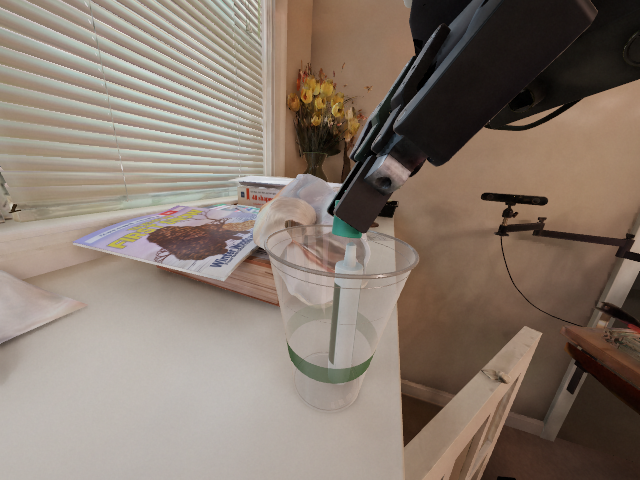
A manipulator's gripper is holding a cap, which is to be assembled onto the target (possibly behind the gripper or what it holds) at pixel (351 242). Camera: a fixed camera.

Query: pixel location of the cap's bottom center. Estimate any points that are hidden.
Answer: (346, 236)

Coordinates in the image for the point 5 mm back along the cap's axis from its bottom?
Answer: (347, 228)

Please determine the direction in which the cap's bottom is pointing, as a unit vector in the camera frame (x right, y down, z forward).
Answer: [-0.14, 0.98, 0.13]

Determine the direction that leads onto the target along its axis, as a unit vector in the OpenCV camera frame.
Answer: [-0.07, 0.95, 0.30]

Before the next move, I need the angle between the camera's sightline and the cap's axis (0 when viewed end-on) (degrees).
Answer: 85

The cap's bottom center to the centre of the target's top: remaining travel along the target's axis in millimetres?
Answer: 5 mm

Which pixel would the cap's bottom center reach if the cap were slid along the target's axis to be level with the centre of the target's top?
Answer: (345, 243)

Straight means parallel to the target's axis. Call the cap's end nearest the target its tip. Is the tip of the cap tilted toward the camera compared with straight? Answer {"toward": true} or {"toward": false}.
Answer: {"toward": true}

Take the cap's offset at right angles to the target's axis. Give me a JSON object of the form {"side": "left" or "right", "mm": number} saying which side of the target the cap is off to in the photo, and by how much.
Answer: {"side": "left", "mm": 4}

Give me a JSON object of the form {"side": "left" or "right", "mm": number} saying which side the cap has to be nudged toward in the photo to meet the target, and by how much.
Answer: {"side": "right", "mm": 4}
